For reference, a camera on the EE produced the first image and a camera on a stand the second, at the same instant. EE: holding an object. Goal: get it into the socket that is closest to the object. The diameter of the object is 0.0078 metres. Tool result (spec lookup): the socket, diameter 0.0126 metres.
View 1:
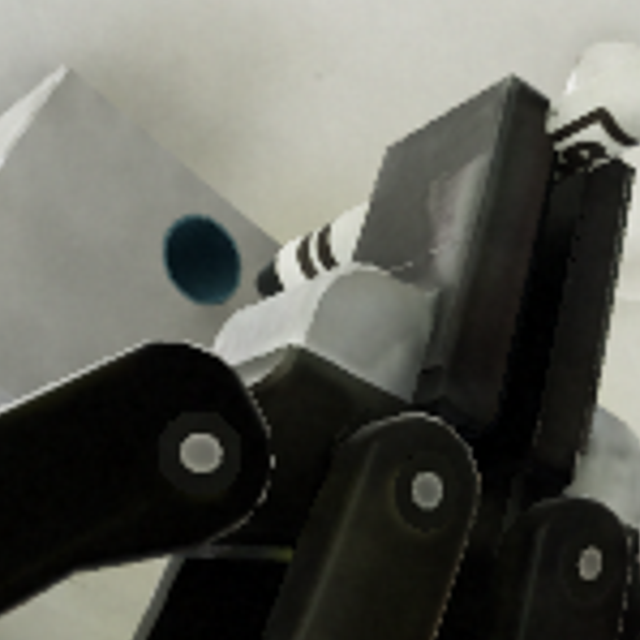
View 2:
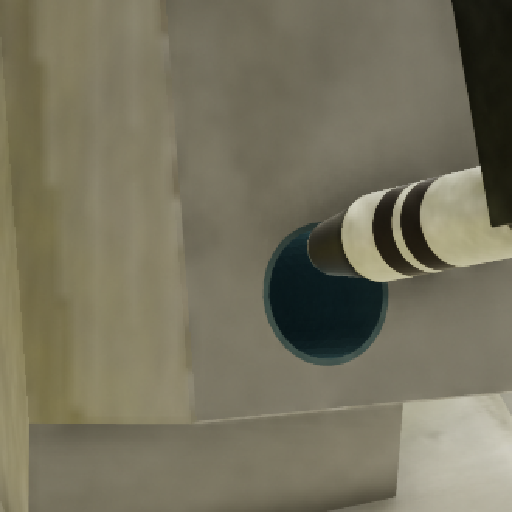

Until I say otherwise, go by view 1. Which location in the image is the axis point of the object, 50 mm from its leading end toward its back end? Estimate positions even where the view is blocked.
(519, 162)
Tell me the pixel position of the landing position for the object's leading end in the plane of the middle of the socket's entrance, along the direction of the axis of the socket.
(222, 304)
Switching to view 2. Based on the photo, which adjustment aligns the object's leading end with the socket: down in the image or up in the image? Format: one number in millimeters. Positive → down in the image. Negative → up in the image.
4
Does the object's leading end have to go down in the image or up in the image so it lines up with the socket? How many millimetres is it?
Down, 4 mm
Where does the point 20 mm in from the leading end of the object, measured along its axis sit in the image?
(455, 220)
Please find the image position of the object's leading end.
(324, 249)
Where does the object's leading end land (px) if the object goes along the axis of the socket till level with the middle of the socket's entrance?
(270, 256)
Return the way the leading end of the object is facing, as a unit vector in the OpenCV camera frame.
[-0.58, 0.10, 0.81]
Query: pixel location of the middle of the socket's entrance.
(326, 293)
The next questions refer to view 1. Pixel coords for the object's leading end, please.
(267, 286)
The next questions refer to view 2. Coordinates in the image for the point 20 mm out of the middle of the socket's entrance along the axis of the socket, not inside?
(437, 283)
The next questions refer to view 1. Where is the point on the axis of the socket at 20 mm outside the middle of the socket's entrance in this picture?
(288, 219)
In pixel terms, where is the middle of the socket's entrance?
(202, 259)
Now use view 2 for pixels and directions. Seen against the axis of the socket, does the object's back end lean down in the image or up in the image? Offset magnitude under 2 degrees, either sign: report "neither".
Up
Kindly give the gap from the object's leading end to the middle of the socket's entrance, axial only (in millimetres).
11 mm
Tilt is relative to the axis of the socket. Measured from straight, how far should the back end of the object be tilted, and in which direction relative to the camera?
4°, toward the camera
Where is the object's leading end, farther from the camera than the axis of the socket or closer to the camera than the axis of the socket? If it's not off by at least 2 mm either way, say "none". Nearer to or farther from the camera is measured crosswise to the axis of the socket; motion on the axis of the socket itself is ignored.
Closer
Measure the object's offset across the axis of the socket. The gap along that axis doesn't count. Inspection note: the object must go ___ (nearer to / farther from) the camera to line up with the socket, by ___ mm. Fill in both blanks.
Farther from, 6 mm
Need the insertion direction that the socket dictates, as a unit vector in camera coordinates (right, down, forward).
[-0.53, 0.04, 0.85]
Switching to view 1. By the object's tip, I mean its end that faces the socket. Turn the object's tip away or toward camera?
toward
